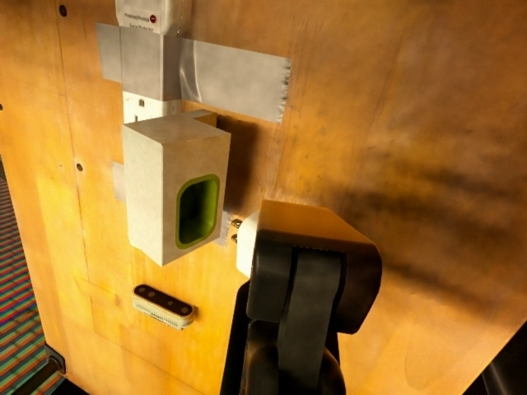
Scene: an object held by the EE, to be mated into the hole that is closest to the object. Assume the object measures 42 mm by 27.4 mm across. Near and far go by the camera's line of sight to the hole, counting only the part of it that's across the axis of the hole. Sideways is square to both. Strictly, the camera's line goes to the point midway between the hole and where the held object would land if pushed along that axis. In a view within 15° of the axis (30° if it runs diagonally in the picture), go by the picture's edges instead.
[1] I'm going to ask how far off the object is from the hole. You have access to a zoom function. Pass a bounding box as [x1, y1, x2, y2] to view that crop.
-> [140, 130, 270, 260]
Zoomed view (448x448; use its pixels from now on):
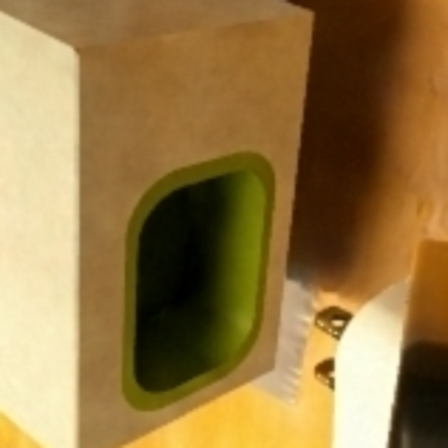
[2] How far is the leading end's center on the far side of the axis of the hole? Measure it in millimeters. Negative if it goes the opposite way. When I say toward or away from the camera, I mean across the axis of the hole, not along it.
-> 4.1
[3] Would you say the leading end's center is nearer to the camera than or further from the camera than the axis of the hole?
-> further
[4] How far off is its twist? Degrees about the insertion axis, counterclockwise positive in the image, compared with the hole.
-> +8
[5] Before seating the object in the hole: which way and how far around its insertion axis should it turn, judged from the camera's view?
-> clockwise 8°
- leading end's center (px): (321, 339)
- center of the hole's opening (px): (201, 283)
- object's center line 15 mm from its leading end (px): (379, 375)
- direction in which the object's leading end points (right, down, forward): [-0.77, -0.39, 0.50]
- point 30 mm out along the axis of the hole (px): (308, 350)
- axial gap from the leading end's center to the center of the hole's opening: 28.5 mm
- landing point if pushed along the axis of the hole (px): (220, 277)
